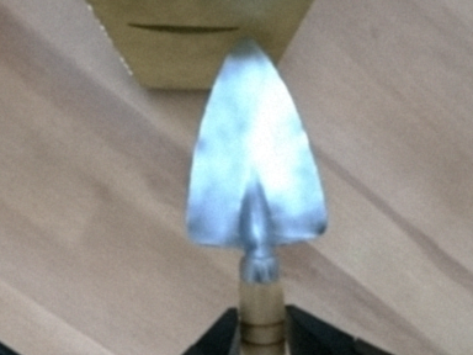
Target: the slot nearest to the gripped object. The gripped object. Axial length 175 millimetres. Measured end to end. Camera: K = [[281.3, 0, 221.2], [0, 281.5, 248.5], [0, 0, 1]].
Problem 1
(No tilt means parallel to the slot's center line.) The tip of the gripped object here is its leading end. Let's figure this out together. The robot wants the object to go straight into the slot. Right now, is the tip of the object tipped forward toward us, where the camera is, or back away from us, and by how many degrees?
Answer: Back away from us, 7.1 degrees.

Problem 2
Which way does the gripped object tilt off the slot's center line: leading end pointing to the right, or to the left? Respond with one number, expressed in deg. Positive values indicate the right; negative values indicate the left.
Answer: -3.3

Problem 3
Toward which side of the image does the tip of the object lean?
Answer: Left

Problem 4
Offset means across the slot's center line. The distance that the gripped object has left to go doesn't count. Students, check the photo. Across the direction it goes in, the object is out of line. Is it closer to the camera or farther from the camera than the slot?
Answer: Closer

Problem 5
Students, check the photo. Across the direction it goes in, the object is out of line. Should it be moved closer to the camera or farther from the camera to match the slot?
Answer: Farther

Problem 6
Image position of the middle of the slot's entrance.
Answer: [184, 30]

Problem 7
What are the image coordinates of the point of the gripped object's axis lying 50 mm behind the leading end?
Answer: [253, 180]

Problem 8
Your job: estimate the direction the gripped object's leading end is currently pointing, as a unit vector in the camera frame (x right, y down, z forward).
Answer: [-0.06, -1.00, -0.07]

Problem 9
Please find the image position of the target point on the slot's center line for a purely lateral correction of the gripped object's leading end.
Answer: [184, 40]

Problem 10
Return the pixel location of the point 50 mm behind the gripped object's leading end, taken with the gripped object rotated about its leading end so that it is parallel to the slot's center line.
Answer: [243, 182]

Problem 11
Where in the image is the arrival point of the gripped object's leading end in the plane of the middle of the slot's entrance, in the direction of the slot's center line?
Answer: [246, 26]

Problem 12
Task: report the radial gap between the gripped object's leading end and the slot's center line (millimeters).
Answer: 22 mm
